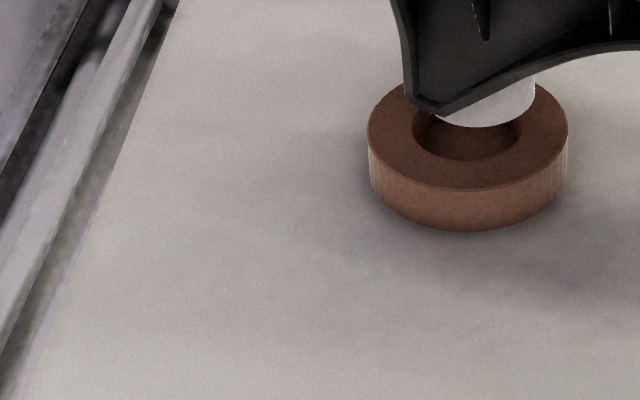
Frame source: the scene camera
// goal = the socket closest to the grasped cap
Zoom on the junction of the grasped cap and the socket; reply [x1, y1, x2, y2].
[370, 0, 580, 210]
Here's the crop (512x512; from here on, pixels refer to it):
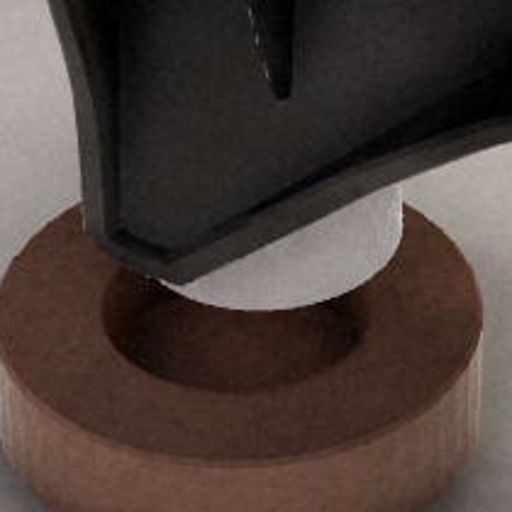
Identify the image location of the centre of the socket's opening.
(236, 306)
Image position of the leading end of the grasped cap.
(269, 231)
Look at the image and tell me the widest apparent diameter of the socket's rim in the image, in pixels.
272 px
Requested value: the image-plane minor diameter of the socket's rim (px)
167 px
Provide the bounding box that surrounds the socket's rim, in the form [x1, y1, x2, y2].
[101, 224, 372, 392]
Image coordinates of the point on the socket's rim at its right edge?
(373, 303)
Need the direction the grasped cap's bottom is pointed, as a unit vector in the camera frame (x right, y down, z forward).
[0.11, 0.77, 0.63]
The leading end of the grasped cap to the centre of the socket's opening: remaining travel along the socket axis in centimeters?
0.88 cm
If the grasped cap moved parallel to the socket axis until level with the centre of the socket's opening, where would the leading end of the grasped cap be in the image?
(270, 292)
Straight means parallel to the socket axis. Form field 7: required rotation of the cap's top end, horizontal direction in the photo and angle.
Right, 2°
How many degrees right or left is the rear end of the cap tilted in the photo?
2° left.
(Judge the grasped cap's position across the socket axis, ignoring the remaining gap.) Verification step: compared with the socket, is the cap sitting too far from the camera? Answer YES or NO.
YES
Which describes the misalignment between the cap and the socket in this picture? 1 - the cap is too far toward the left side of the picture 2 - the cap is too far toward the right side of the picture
2
